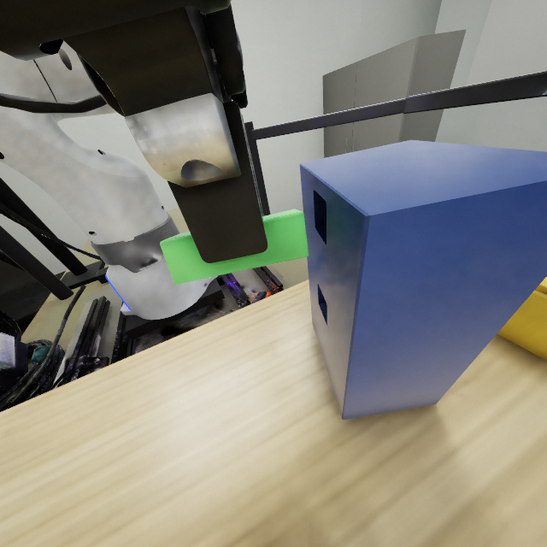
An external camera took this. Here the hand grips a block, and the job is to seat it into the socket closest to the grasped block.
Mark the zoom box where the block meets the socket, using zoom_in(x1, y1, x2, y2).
zoom_in(160, 90, 420, 350)
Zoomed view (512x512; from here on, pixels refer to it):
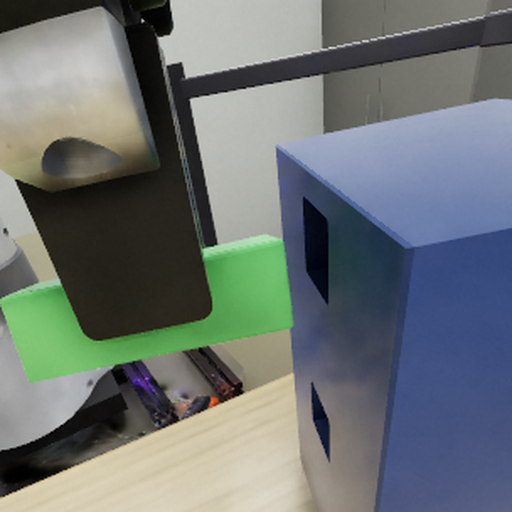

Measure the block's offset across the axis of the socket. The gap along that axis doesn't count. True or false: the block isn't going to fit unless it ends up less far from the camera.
False

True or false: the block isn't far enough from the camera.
True

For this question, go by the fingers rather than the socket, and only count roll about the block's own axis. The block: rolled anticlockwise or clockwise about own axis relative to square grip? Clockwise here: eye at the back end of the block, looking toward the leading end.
Anticlockwise

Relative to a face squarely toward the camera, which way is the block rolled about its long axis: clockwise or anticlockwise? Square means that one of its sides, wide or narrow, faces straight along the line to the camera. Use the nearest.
Clockwise

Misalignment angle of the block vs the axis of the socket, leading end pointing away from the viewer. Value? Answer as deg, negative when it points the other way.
0

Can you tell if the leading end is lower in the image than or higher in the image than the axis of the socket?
Lower

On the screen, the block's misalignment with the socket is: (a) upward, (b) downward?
(b) downward

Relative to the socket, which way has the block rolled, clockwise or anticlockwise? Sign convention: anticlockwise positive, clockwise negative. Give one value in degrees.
16
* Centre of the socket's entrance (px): [315, 249]
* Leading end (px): [281, 278]
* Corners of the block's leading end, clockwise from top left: [269, 232], [284, 238], [296, 329], [280, 307]
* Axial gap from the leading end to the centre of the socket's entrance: 8 mm
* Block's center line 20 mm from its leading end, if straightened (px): [177, 298]
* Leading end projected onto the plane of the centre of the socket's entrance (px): [324, 269]
